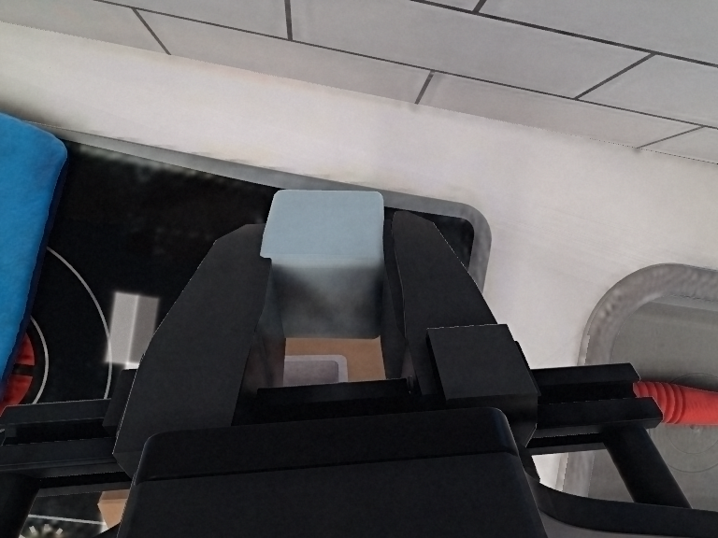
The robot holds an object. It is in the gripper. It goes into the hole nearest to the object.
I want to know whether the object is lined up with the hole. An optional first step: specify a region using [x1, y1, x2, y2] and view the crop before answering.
[150, 118, 570, 538]
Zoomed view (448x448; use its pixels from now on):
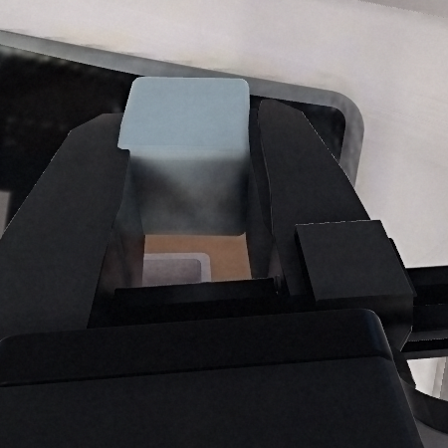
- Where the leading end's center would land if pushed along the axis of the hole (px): (190,294)
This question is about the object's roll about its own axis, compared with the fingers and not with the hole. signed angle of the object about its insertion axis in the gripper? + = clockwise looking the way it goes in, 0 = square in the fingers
+6°
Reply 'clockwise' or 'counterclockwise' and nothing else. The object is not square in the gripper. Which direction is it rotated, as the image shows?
clockwise
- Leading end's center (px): (191,195)
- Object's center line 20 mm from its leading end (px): (187,127)
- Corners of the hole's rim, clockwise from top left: (100,260), (200,258), (205,340), (83,344)
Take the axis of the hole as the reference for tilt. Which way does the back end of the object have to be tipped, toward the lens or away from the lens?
Away from the lens
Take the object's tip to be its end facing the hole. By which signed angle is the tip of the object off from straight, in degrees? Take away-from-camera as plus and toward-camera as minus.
+12°
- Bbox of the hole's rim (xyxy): [83, 258, 205, 344]
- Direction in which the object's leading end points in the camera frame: [0.00, 0.72, 0.69]
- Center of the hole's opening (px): (148,297)
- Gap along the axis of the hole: 31.4 mm
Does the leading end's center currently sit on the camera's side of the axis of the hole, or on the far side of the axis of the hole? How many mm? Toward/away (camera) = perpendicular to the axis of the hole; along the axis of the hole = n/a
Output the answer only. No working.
Far side, 0.1 mm
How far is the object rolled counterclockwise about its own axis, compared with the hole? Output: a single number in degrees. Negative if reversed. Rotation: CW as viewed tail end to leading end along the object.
-5
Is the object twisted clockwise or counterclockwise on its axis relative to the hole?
Clockwise
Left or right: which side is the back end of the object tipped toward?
Left
